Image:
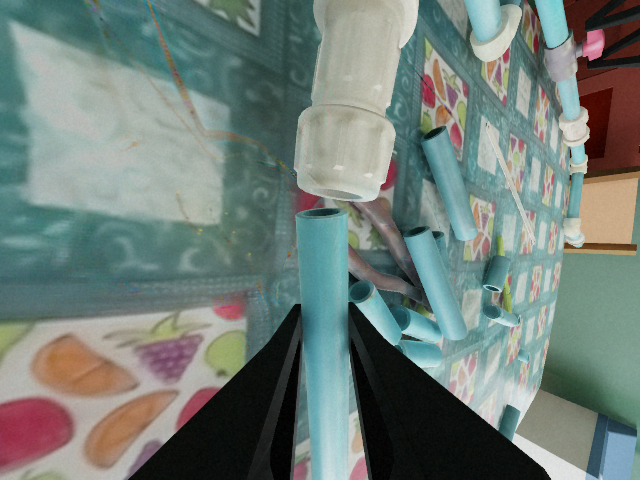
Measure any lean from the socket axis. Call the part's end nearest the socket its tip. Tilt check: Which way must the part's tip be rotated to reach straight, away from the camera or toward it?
The tip must be rotated 13.4° away from the camera.
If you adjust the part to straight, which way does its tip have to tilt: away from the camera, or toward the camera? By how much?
Away from the camera, 13.4 degrees
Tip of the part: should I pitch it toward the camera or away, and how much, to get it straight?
Away, 13.4°
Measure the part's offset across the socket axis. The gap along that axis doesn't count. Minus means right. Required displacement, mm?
-5.0 mm
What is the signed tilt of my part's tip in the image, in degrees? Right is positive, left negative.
-10.5°
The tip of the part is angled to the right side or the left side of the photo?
It is angled to the left side.
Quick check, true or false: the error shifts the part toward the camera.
True
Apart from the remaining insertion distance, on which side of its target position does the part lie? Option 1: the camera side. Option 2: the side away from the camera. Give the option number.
1
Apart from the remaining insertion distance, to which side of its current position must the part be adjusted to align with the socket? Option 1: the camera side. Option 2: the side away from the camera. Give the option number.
2
